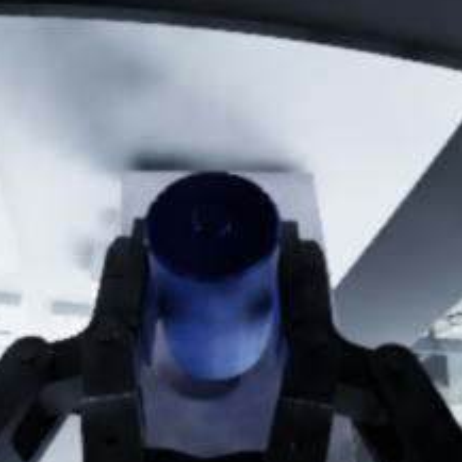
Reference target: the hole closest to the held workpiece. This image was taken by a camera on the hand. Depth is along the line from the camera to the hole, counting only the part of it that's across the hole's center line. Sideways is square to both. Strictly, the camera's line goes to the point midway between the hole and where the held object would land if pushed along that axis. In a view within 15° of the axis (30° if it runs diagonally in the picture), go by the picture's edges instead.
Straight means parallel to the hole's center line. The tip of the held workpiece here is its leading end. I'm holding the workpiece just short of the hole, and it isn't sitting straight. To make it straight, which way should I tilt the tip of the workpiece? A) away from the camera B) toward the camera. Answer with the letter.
A

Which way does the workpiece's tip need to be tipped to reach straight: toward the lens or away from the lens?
Away from the lens, by 4°.

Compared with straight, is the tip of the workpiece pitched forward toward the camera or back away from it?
The tip is pitched forward toward the camera.

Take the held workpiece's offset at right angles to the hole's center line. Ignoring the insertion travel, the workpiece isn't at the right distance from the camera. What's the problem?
It's too far from the camera.

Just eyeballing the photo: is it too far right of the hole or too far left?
It's too far right.

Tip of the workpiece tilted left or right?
Right

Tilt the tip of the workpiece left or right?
Left

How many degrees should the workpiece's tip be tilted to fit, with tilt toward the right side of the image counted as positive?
-10°
